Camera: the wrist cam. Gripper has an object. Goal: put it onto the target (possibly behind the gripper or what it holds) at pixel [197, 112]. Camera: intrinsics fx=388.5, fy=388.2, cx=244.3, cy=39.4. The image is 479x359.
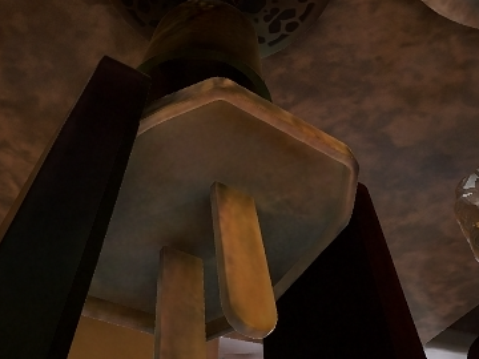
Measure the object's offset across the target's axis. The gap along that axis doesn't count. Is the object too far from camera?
No
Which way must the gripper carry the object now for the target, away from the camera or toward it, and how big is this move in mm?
Away from the camera, 2 mm.
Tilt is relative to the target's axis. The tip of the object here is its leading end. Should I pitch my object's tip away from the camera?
No.
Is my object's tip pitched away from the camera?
Yes.
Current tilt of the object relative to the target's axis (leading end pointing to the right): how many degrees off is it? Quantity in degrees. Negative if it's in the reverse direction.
-6
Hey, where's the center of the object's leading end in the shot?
(205, 216)
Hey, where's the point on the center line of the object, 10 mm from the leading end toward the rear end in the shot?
(209, 284)
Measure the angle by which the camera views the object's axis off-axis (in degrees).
46
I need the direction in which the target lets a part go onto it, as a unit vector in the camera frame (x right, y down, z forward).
[-0.01, -0.51, 0.86]
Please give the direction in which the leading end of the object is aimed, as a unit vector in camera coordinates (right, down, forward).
[-0.14, -0.37, 0.92]
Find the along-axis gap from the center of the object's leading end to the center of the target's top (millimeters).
24
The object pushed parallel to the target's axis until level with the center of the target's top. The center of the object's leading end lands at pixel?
(214, 105)
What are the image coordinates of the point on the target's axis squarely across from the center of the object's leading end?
(181, 224)
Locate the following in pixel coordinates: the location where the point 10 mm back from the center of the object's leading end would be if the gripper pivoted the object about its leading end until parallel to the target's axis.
(198, 293)
